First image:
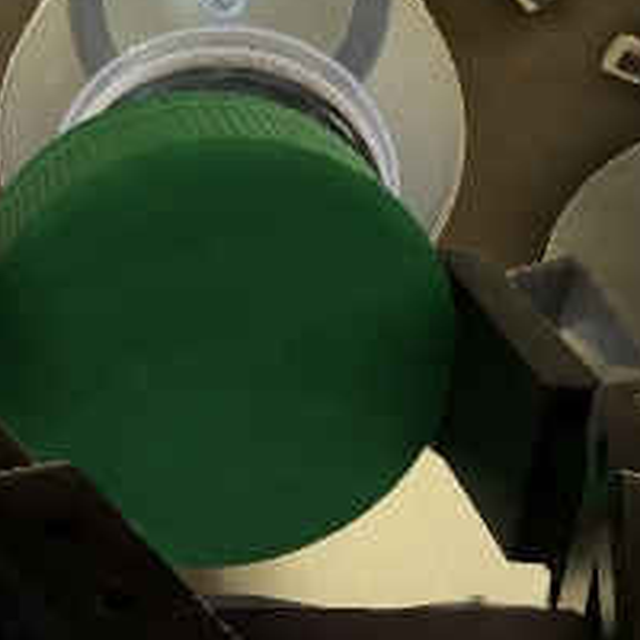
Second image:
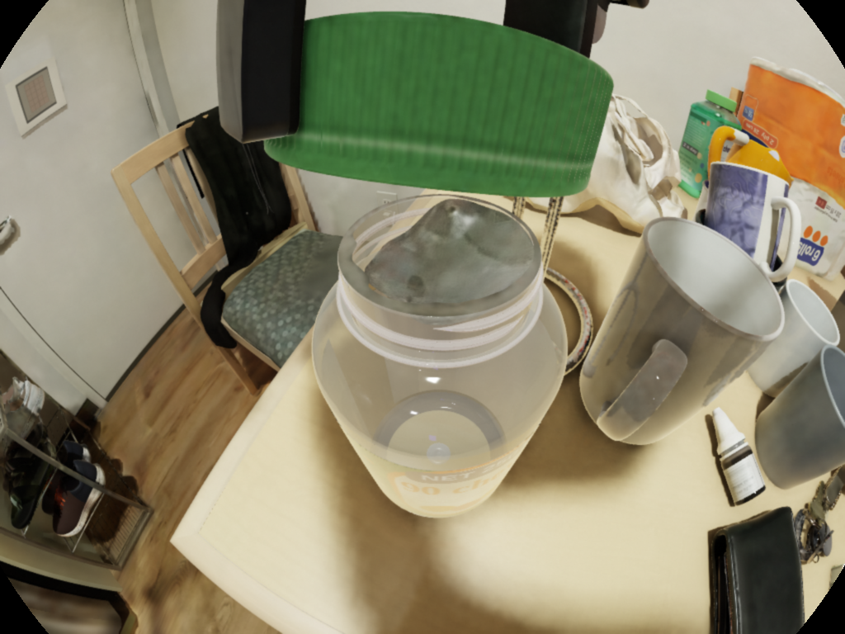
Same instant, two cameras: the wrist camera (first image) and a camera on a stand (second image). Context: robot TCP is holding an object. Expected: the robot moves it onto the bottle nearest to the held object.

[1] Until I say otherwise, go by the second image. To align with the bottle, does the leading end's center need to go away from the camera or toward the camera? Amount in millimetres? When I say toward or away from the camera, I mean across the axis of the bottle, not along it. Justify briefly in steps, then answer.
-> The second image: leading end at (428, 142), bottle at (439, 240)
The first image: leading end at (185, 302), bottle at (218, 219)
Let g be the gap along the axis, d the offset away from the second image's camera, and s the offset to the right in the second image
s ≈ -1.8 mm
In the second image it looks 18.7 mm out along the axis: 0.82 g + 0.58 d + 0.01 s = 18.7
In the first image it looks 11.2 mm out along the axis: 0.38 g - 0.68 d + 0.63 s = 11.2
Solving: g = 25.6 mm, d = -3.9 mm
Final answer: 3.9 mm away
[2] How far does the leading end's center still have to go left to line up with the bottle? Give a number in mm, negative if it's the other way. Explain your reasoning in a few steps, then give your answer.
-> Leading end at (428, 142), bottle at (439, 240)
Gap along the axis ≈ 25.6 mm
Pushed straight on, it lands at (431, 250)
Its miss has a component of 7.8 px left
Scale that way ≈ 4.32 px/mm
Offset = 7.8 / 4.32 = 1.8 mm
Final answer: -1.8
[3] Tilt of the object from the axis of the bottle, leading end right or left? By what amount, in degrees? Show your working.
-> Leading end at (428, 142)
10 mm back along its center line: (435, 90)
If it were straight, that would be at (427, 91)
The difference has a component of 8.2 px right
At about 5.73 px/mm, that's 8.2 / 5.73 = 1.4 mm
Its tail end leans asin(1.4 / 10) = 8° that way, so its leading end points left
Final answer: 8° left
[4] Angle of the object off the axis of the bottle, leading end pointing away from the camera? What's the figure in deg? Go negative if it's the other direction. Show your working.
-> Leading end at (428, 142)
10 mm back along its center line: (435, 90)
If it were straight, that would be at (427, 91)
The difference has a component of 1.4 px away from the camera
At about 0.91 px/mm, that's 1.4 / 0.91 = 1.5 mm
Its tail end leans asin(1.5 / 10) = 9° that way, so its leading end points toward the camera
Final answer: -9
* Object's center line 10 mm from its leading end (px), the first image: (198, 336)
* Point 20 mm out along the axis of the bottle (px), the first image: (216, 275)
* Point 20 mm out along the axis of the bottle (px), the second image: (438, 161)
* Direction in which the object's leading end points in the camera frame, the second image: [-0.11, 0.76, 0.64]
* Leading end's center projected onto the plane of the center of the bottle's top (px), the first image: (191, 228)
